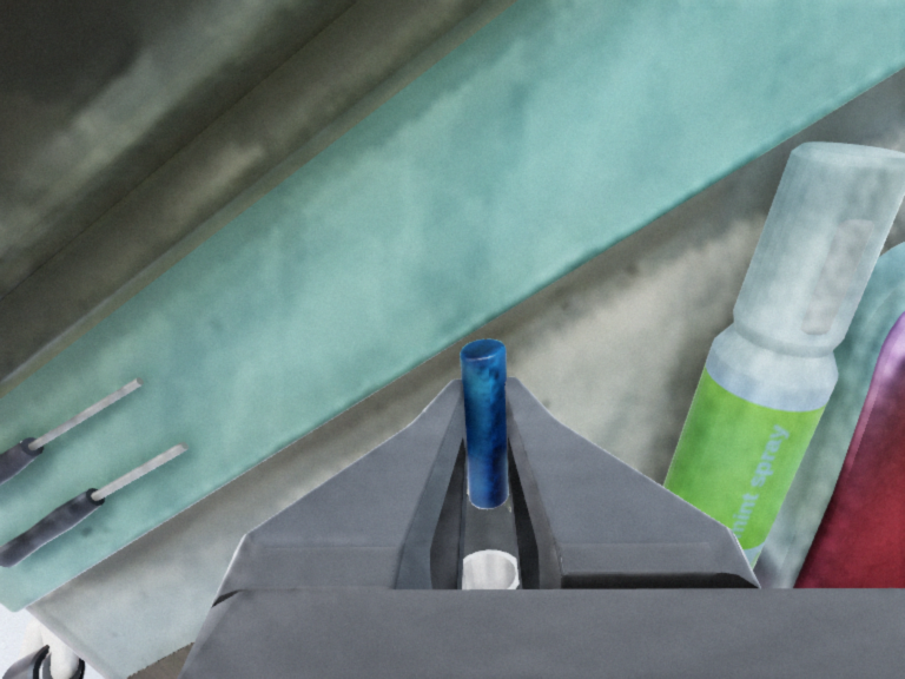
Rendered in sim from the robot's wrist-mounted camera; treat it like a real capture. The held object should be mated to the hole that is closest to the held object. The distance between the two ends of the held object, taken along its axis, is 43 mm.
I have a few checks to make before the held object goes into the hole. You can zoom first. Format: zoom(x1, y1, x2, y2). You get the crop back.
zoom(330, 299, 710, 679)
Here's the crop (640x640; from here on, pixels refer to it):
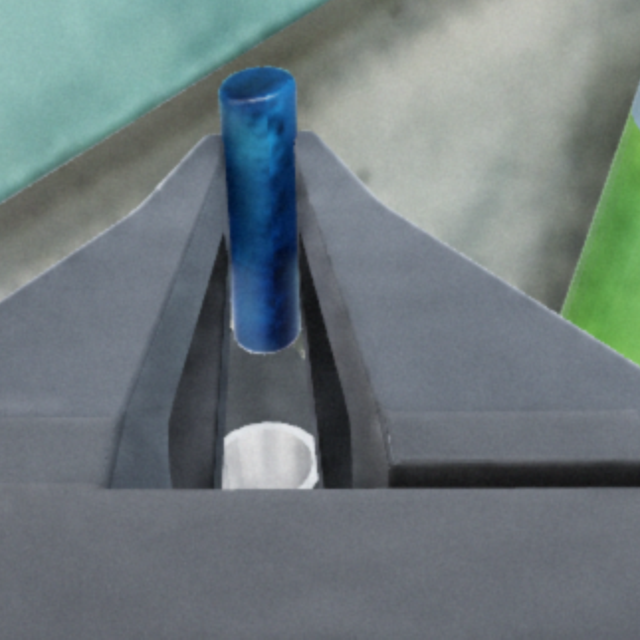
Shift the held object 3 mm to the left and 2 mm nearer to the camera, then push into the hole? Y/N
No. Tilt the held object's tail end 3° to the left and 6° further from the camera, pivoting on its leading end. Then make that move, and slide it straight in.
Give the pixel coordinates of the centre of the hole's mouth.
x=262, y=464
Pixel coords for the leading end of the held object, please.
x=267, y=333
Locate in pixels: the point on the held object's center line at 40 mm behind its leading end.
x=255, y=99
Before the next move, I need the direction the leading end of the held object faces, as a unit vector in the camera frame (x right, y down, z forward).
[0.07, 0.90, 0.42]
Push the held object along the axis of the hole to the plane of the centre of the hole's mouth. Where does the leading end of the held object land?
x=281, y=452
